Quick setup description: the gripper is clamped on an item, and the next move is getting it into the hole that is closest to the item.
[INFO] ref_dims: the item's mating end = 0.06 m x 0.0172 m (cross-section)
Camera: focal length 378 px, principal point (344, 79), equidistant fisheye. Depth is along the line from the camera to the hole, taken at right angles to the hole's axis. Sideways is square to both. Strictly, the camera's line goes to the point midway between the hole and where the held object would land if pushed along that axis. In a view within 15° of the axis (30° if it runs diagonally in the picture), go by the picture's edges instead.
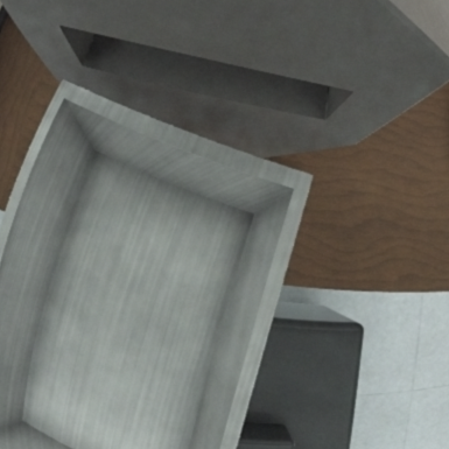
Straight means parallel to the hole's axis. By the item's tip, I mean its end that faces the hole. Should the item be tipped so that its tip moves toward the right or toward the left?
Its tip should move toward the left.
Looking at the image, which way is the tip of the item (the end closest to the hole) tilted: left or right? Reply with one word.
right
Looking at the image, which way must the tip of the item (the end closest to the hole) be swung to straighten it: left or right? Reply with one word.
left
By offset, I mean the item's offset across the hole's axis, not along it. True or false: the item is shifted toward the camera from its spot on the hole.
False
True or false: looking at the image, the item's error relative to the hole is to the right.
False
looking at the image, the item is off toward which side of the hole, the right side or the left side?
the left side
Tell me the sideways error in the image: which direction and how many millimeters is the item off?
Left, 1 mm
